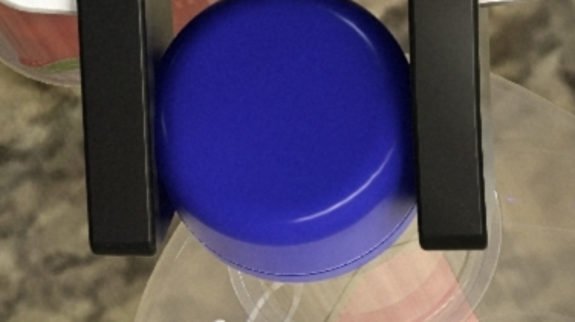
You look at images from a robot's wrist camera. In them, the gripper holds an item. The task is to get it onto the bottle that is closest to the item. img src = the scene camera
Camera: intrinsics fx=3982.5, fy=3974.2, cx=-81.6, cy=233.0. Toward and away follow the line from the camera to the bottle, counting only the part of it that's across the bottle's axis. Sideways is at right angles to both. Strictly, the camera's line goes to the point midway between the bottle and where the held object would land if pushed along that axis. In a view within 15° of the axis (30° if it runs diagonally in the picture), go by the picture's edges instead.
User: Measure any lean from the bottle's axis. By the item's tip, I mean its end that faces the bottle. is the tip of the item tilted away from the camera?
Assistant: yes
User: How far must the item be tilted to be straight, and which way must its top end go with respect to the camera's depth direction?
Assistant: 8 degrees, top end away from the camera
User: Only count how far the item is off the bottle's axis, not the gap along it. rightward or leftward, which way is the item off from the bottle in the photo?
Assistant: leftward
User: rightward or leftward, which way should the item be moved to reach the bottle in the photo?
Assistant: rightward
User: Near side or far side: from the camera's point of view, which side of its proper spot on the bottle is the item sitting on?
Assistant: Far side
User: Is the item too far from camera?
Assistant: Yes
